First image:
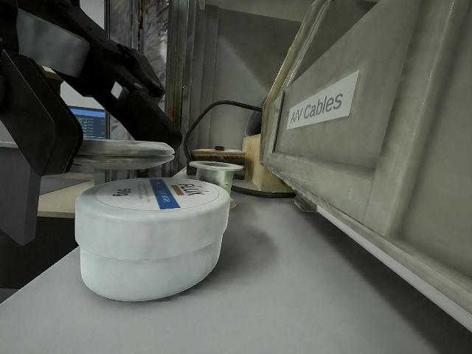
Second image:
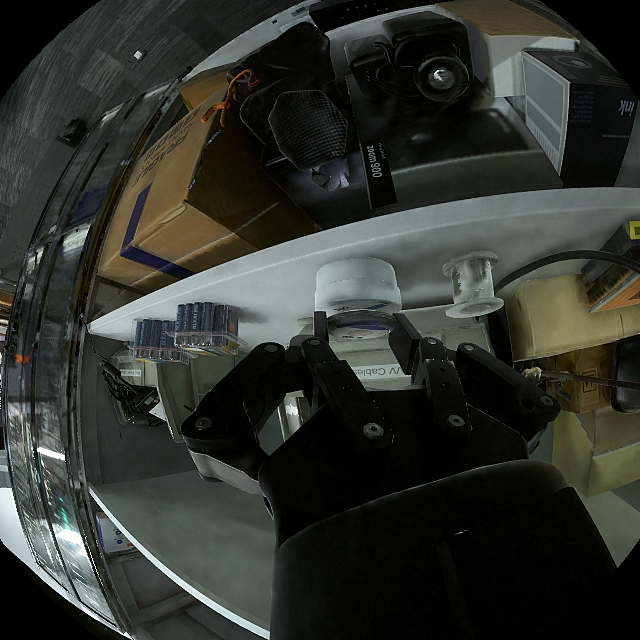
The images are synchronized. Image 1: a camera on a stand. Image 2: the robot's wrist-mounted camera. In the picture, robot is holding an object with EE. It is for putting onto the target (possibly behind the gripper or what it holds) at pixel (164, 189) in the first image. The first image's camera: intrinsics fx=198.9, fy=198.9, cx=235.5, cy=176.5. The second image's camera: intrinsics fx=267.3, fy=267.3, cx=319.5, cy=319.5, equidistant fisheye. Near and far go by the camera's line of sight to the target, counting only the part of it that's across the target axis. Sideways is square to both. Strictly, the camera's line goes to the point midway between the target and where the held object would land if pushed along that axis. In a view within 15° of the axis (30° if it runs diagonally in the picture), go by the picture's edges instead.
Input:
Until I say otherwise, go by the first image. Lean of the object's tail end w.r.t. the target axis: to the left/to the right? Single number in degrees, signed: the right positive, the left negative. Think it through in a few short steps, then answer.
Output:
Leading end at (122, 165)
10 mm back along its center line: (121, 142)
If it were straight, that would be at (122, 142)
The difference has a component of 1.0 px to the left
At about 2.7 px/mm, that's 1.0 / 2.7 = 0.4 mm
Its tail end leans asin(0.4 / 10) = 2° that way, so its leading end points to the right
=> -2
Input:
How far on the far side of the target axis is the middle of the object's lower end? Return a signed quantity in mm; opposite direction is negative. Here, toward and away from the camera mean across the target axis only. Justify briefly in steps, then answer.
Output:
The first image: leading end at (122, 165), target at (164, 189)
The second image: leading end at (359, 315), target at (359, 312)
Let g be the gap along the axis, d the offset away from the first image's camera, and s the offset to the right in the first image
s ≈ -16.5 mm
In the first image it looks 10.1 mm out along the axis: 0.97 g + 0.24 d + 0.02 s = 10.1
In the second image it looks -0.1 mm across the axis (right is positive): 0.8 d + 0.61 s = -0.1
Solving: g = 7.7 mm, d = 12.5 mm
=> 12.5
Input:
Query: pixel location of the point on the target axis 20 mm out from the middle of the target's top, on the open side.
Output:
(166, 141)
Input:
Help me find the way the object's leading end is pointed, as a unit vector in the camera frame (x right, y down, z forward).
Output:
[-0.06, 0.98, 0.17]
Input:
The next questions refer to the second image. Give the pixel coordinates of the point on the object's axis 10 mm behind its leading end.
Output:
(360, 332)
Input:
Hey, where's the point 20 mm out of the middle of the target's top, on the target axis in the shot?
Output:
(361, 341)
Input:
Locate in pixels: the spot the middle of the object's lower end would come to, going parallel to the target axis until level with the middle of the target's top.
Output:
(358, 303)
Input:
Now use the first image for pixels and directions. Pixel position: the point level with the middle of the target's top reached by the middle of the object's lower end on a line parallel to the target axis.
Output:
(122, 182)
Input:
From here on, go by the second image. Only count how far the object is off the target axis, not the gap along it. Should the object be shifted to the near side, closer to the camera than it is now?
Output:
No
